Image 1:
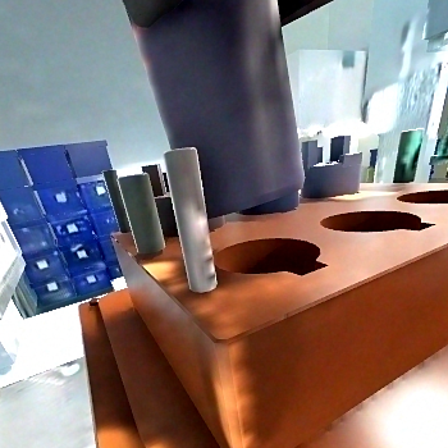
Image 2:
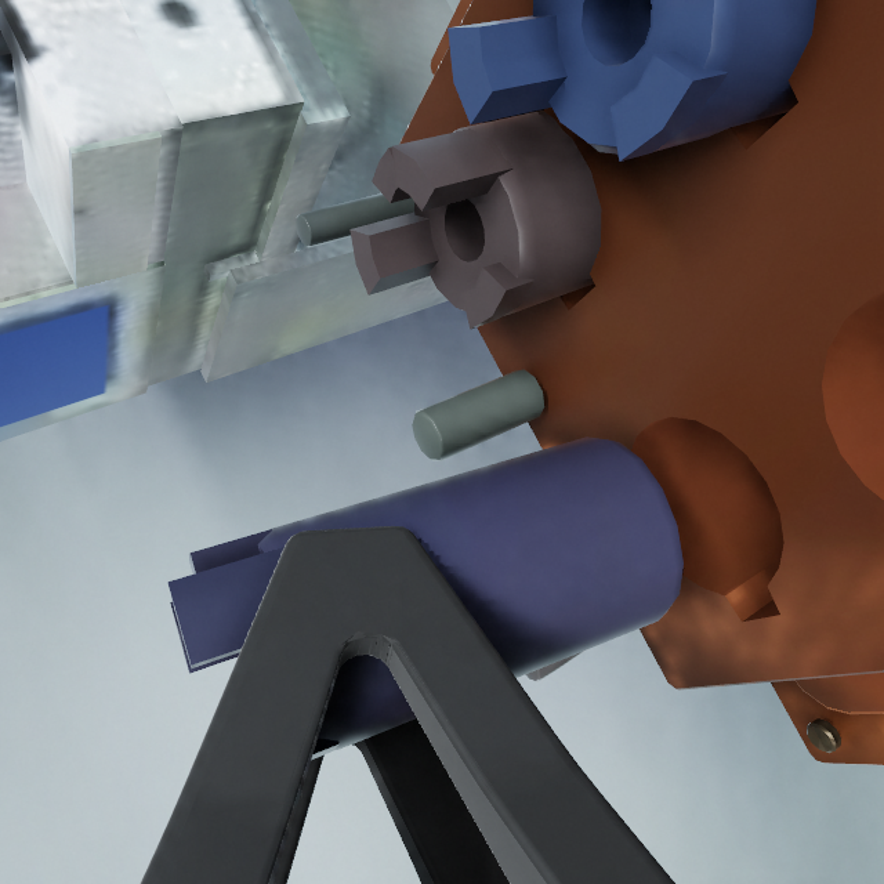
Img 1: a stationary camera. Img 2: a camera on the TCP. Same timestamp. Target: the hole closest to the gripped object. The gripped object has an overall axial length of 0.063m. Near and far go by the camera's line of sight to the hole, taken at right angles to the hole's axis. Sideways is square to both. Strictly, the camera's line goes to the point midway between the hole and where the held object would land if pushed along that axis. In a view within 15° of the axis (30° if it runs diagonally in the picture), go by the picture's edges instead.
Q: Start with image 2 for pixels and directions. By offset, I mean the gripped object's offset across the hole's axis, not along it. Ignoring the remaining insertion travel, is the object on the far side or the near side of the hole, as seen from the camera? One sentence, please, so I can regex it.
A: It is on the far side.

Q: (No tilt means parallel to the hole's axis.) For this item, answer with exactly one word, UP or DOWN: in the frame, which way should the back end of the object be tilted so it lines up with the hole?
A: DOWN

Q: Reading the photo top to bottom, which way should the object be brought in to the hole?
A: Toward the bottom

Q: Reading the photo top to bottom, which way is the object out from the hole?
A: Toward the top

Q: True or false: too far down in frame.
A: False

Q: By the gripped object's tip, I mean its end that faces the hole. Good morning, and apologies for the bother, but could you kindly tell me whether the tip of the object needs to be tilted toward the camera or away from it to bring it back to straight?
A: Away

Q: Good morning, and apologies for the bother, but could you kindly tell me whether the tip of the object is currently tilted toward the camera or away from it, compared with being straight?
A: Toward
